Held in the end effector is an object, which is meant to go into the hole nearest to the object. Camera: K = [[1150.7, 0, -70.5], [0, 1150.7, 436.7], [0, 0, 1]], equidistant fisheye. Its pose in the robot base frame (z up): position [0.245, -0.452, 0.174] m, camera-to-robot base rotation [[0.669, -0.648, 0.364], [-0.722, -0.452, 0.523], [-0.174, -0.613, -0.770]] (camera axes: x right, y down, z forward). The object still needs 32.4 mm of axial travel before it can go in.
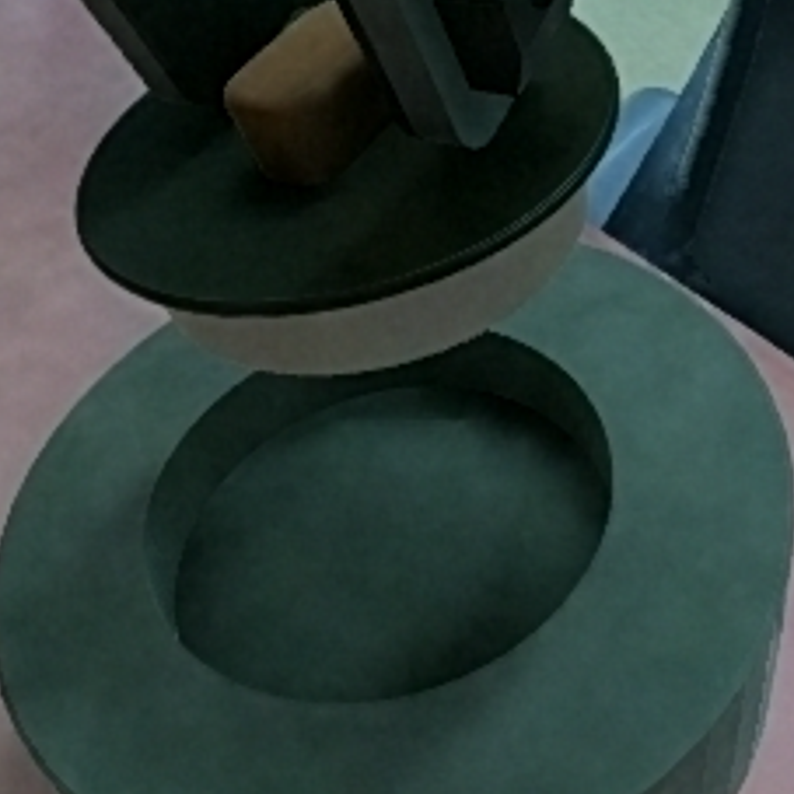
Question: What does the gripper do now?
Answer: Move the object 9.4 mm left and 8.3 mm closer to the camera. Then slide it straight in.

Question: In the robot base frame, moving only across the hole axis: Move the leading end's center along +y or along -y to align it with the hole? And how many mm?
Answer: +y, 1.4 mm

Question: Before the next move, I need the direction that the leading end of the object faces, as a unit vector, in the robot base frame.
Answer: [0.07, -0.35, -0.93]

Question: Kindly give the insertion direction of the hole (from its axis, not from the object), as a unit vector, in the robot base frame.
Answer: [0.08, -0.34, -0.94]

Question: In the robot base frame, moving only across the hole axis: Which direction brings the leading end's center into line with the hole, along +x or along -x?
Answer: -x

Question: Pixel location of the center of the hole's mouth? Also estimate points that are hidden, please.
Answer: (370, 488)

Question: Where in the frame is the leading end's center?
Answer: (369, 220)

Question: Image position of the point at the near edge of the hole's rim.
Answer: (416, 693)

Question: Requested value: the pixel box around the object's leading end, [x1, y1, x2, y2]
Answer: [161, 99, 589, 379]

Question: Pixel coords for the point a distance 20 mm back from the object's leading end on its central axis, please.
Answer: (317, 65)

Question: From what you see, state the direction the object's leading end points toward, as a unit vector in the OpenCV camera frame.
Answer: [0.46, 0.68, 0.57]

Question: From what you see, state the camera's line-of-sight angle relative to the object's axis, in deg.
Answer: 55.8°

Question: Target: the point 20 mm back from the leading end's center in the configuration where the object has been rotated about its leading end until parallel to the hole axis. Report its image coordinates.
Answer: (317, 66)

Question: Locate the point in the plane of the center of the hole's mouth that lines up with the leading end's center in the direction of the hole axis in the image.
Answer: (427, 421)
